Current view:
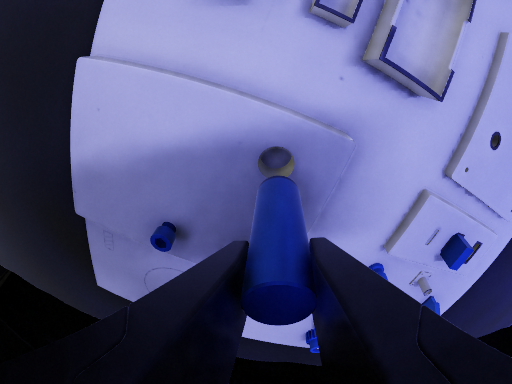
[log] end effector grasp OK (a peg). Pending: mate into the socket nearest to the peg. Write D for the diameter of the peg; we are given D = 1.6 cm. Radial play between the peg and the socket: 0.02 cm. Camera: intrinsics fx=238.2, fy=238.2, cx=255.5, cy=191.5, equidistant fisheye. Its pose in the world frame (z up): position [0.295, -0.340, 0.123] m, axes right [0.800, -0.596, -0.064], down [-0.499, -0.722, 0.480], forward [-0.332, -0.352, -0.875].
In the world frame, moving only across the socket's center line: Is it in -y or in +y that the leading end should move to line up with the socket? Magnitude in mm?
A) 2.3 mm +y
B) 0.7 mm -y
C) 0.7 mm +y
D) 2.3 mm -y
A
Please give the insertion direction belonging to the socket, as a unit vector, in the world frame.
[0.00, 0.00, -1.00]
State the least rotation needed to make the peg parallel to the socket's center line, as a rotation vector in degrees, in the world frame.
[2, 0, 0]
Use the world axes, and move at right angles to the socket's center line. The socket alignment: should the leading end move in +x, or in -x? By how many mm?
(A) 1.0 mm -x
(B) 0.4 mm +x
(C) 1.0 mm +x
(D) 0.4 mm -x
C
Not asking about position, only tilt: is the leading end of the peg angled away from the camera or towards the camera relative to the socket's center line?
Away
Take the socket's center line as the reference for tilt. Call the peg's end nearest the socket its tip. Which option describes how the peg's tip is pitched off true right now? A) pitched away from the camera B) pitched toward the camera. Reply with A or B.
A
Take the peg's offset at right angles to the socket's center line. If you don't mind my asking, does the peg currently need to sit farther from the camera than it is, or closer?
closer
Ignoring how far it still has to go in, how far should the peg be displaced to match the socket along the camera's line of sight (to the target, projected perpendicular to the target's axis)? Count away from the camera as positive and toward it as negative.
-2.5 mm
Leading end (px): [278, 194]
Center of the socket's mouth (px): [276, 164]
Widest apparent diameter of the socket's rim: 36 px
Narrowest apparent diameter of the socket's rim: 33 px
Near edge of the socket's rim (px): [275, 146]
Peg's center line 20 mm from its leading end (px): [278, 225]
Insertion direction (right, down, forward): [0.06, -0.48, 0.88]
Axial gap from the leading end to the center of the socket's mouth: 24.5 mm
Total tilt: 2°
